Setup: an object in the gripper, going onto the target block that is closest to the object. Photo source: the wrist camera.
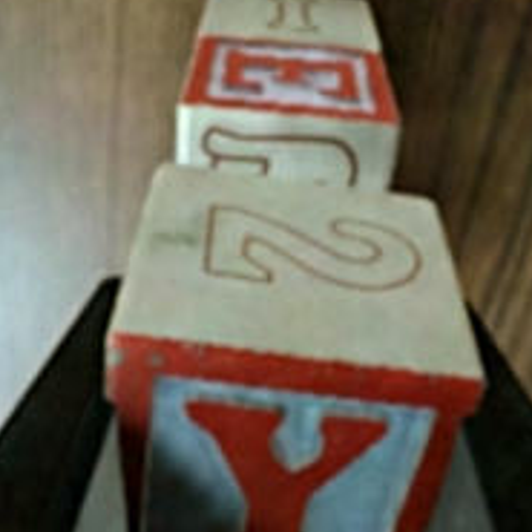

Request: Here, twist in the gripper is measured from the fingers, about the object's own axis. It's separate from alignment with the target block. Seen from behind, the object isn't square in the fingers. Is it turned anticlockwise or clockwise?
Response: clockwise
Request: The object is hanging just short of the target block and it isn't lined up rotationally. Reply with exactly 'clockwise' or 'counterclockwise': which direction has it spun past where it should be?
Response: clockwise
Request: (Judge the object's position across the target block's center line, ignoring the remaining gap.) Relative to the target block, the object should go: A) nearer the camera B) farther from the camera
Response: B
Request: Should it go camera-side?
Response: No.
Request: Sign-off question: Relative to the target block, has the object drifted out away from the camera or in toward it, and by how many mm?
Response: In toward the camera, 3.2 mm
